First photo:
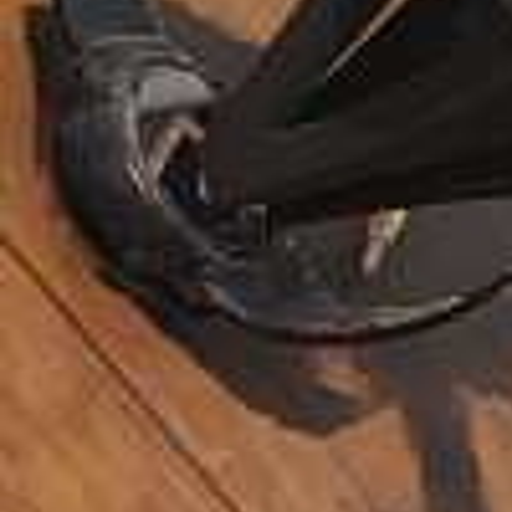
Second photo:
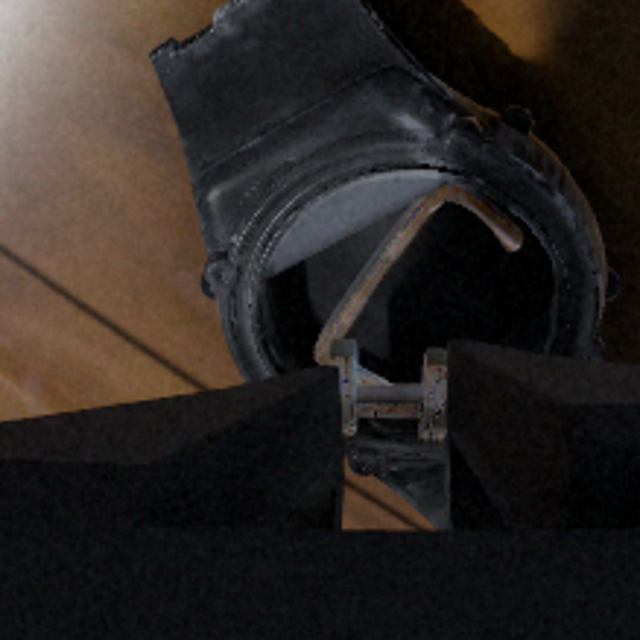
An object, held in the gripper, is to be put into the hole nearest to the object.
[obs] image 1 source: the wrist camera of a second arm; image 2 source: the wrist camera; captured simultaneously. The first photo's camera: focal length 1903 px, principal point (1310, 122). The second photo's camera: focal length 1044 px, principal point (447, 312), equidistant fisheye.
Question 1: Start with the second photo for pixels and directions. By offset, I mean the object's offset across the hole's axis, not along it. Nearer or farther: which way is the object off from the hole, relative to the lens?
Farther
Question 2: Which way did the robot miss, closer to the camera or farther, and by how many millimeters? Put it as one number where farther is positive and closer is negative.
+6.8 mm
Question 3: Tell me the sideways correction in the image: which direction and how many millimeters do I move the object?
Right, 2.2 mm
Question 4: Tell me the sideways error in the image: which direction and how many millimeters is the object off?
Left, 2.2 mm
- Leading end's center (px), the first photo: (223, 179)
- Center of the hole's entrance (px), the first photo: (209, 161)
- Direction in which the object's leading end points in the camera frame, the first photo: [-0.95, 0.31, 0.06]
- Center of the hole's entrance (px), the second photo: (409, 318)
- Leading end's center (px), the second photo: (389, 383)
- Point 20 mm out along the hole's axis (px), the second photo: (408, 416)
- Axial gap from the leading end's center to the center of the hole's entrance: 3.7 mm
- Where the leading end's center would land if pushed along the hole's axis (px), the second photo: (390, 366)
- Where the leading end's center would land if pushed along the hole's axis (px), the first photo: (205, 187)
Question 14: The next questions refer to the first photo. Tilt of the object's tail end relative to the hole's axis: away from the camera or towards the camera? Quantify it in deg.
Towards, 4.1°
